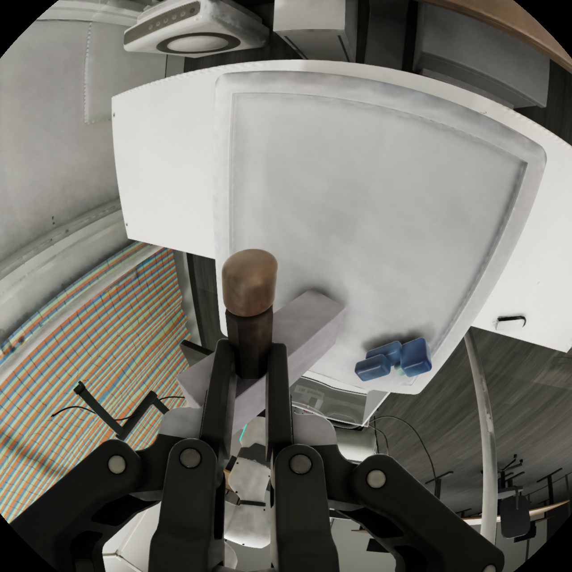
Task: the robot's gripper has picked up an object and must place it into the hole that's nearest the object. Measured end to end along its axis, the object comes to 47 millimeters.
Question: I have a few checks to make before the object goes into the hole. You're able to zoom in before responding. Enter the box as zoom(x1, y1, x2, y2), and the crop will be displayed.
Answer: zoom(160, 250, 370, 460)
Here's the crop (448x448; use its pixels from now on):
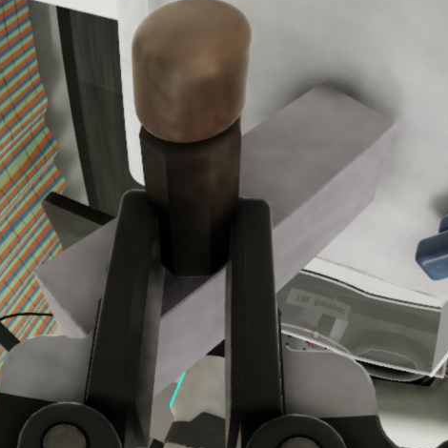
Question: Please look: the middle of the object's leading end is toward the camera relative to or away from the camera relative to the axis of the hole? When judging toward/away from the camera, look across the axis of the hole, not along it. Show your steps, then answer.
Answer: Leading end at [196, 249], hole at [144, 262]
Gap along the axis ≈ 10.4 mm
Pushed straight in, it lands at [197, 280]
Its miss has a component of 22.1 px toward the camera
Scale that way ≈ 4.14 px/mm
Offset = 22.1 / 4.14 = 5.3 mm
Answer: Toward
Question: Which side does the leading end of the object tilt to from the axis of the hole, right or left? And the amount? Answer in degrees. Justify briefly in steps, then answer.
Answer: Leading end at [196, 249]
30 mm back along its center line: [188, 125]
If it were straight, that would be at [192, 124]
The difference has a component of 3.7 px left
At about 7.0 px/mm, that's 3.7 / 7.0 = 0.5 mm
Its tail end leans asin(0.5 / 30) = 1° that way, so its leading end points right
Answer: 1° right
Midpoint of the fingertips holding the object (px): [196, 231]
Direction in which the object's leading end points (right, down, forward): [-0.06, 0.81, 0.58]
